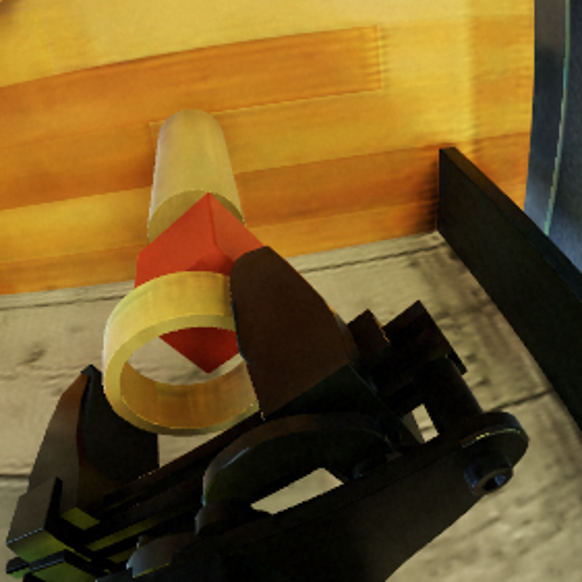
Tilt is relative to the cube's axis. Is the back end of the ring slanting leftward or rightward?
It slants rightward.

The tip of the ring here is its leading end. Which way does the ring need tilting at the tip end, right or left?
Right

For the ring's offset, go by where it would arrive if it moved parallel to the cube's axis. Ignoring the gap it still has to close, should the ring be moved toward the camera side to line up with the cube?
Yes

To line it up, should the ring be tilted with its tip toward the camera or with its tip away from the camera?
Tilt it 3.0° with its tip away from the camera.

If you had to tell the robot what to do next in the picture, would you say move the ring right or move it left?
I'd say move it right.

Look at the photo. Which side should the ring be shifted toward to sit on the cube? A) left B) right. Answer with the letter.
B

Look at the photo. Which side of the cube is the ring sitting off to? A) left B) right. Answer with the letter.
A
